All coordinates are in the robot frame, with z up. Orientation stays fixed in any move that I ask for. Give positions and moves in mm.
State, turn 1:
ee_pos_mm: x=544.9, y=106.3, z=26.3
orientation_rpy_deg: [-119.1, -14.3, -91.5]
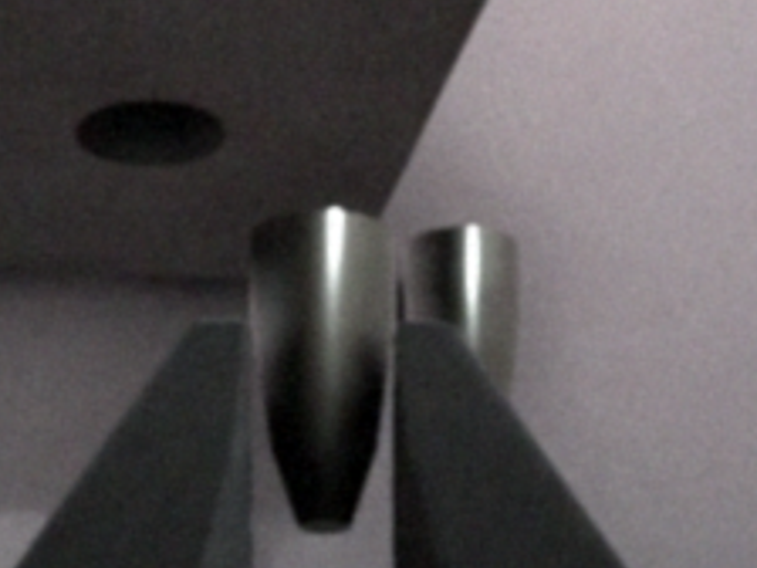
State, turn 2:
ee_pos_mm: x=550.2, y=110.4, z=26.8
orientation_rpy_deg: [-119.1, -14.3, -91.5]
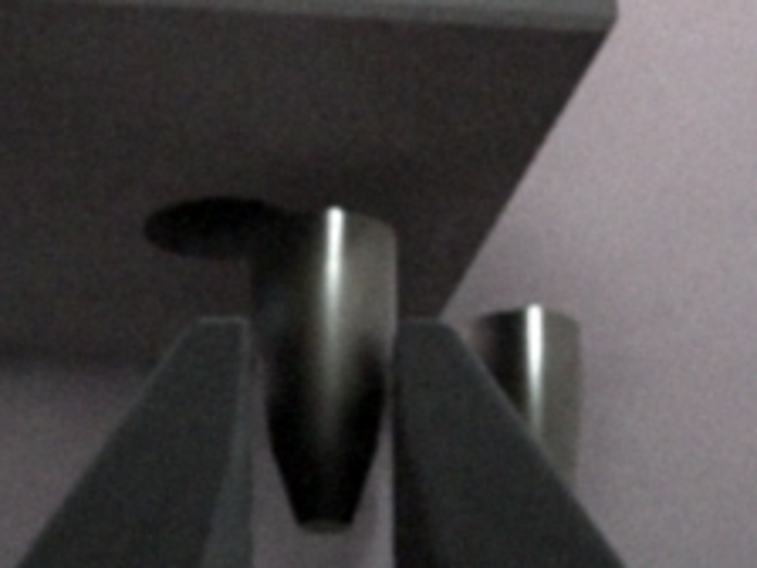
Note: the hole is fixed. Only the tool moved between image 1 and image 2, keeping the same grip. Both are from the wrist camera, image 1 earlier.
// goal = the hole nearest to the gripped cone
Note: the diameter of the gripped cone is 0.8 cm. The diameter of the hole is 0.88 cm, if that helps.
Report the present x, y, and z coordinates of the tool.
x=550.2, y=110.4, z=26.8
